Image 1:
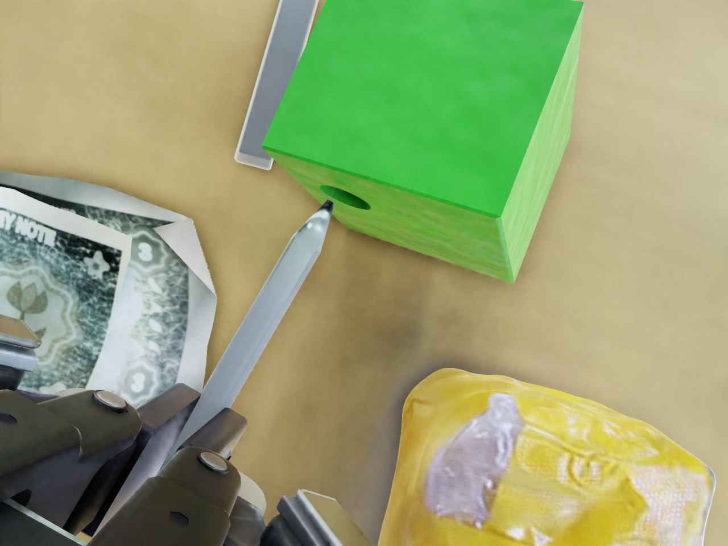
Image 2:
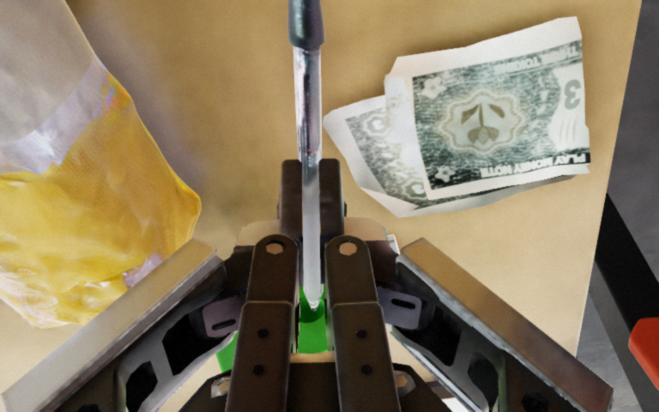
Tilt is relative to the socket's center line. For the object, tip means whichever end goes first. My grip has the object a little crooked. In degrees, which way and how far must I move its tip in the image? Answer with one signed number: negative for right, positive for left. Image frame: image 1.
7°
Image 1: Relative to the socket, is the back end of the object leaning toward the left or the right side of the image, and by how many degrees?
Toward the left side, 7 degrees
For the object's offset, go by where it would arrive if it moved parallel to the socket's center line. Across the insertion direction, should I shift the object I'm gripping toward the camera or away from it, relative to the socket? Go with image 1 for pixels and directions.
I should shift it away from the camera.
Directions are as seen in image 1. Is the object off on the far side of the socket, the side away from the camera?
No
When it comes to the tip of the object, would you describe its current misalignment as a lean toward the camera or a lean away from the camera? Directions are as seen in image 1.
Toward
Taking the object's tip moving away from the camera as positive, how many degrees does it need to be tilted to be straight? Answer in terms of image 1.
5°
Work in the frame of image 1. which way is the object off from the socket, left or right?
left
